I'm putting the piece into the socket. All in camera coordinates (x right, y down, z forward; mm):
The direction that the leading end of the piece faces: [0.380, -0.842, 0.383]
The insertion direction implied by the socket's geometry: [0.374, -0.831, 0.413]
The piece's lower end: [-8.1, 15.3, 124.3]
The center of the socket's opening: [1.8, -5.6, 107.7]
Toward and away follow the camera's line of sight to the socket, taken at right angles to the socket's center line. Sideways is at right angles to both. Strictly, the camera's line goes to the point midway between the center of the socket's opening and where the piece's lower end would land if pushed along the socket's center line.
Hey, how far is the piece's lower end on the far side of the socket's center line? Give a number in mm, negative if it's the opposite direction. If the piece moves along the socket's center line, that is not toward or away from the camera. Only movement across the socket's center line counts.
25

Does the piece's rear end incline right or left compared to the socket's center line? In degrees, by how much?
left, 0.1 degrees

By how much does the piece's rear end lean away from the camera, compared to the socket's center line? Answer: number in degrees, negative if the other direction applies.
1.8
